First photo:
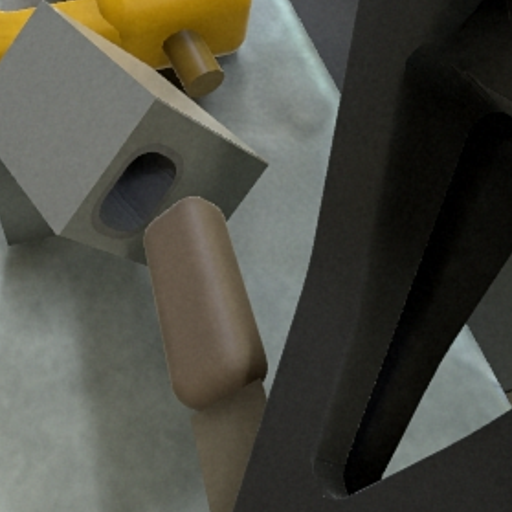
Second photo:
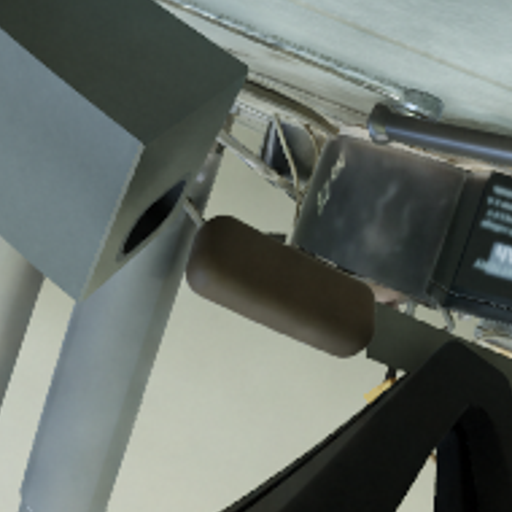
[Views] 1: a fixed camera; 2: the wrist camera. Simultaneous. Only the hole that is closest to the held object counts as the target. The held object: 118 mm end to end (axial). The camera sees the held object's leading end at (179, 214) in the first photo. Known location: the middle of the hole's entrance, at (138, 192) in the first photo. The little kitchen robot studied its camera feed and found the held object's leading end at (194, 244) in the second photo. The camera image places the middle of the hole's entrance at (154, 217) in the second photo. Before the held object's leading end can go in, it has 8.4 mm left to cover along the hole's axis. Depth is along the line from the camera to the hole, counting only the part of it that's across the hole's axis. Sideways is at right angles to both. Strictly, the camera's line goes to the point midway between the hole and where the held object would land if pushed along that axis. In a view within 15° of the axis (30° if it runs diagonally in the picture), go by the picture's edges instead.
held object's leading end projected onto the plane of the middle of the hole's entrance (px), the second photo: (152, 213)

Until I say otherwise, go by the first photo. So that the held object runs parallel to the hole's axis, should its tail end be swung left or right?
right
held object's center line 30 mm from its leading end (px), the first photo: (220, 379)
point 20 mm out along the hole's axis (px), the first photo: (204, 262)

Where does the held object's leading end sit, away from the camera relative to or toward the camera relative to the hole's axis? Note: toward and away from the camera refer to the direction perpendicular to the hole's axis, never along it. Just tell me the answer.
away

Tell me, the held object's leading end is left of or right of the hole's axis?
right
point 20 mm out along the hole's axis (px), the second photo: (256, 290)
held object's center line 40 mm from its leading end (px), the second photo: (399, 339)
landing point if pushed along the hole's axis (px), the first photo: (153, 187)
